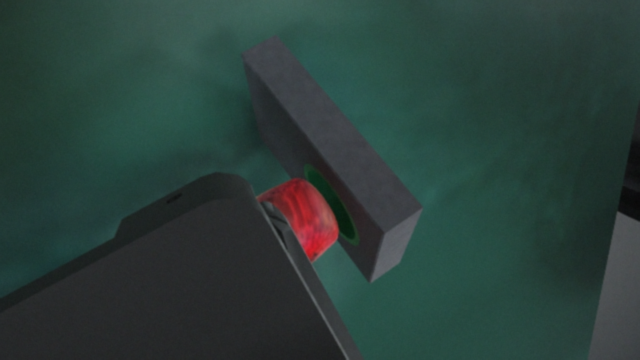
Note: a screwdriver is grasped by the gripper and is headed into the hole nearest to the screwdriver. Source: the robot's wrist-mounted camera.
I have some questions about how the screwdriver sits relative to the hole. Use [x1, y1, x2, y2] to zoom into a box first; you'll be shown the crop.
[240, 110, 430, 300]
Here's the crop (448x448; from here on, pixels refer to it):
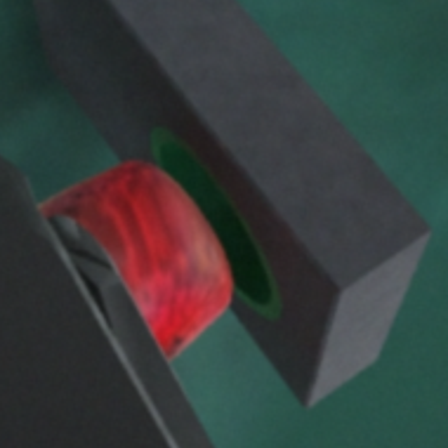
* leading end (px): (186, 227)
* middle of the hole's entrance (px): (213, 223)
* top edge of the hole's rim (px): (161, 142)
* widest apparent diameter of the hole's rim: 192 px
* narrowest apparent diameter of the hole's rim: 45 px
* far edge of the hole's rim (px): (196, 234)
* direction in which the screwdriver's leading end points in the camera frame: [0.79, -0.52, 0.32]
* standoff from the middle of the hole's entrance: 7.4 mm
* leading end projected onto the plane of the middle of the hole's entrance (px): (226, 202)
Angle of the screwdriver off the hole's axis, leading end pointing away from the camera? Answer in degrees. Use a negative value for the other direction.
5
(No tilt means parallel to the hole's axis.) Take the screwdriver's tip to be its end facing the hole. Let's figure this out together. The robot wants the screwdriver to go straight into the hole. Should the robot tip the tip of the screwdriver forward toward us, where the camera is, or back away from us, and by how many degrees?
Forward toward us, 5 degrees.
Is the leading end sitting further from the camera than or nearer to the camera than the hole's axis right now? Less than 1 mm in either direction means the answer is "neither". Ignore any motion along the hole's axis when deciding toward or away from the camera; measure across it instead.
nearer
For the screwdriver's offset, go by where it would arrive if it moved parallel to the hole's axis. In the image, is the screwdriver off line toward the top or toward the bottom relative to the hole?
Toward the top
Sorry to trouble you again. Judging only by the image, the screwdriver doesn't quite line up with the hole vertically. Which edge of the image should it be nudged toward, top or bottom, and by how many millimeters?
Bottom, 1.8 mm
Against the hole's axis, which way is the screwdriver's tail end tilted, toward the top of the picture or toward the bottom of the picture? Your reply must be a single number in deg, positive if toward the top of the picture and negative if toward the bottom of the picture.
-1
